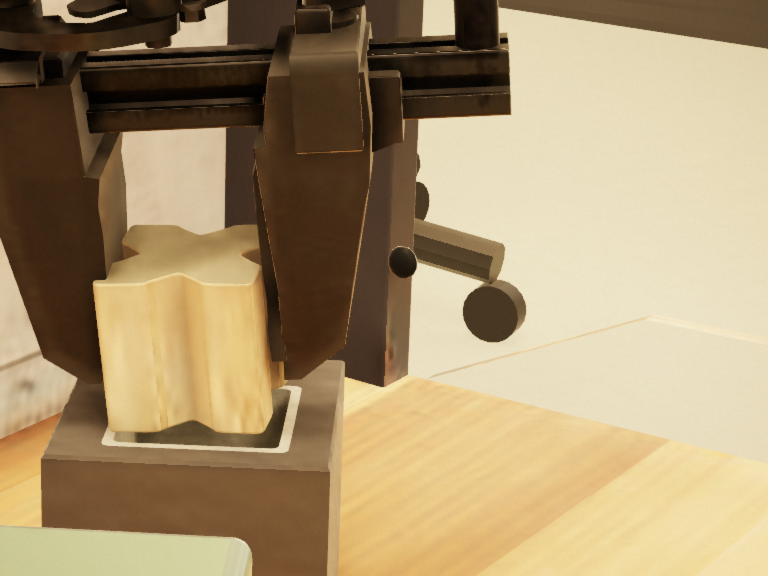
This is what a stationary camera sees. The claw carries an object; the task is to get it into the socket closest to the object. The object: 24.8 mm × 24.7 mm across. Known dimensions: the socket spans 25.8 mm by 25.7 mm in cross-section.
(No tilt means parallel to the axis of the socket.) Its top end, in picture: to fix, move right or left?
right
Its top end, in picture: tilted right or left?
left
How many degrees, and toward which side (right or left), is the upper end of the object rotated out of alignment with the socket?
6° to the left
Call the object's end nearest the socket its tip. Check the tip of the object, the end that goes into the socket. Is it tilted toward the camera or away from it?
Away from it
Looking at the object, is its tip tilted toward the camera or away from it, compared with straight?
away
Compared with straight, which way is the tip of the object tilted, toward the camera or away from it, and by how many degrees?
Away from the camera, 4°
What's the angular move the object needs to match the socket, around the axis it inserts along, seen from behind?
6 degrees counterclockwise
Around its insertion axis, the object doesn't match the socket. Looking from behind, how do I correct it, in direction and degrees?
Counter-clockwise by 6°
